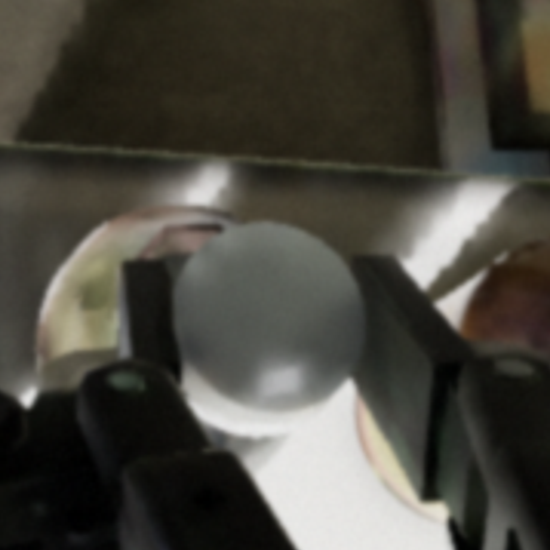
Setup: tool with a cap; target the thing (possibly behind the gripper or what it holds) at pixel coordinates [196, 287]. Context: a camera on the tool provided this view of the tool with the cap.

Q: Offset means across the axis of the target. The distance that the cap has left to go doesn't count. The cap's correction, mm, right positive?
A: -8.3 mm
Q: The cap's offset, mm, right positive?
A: 8.3 mm
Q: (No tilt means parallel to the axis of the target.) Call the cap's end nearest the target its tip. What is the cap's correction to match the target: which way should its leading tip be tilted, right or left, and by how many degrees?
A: Right, 3 degrees
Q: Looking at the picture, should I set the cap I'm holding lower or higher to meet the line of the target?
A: higher
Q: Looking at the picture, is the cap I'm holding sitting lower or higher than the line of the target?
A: lower
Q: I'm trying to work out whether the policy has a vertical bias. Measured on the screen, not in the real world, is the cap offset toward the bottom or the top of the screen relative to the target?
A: Bottom
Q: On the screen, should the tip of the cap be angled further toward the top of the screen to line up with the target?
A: Yes
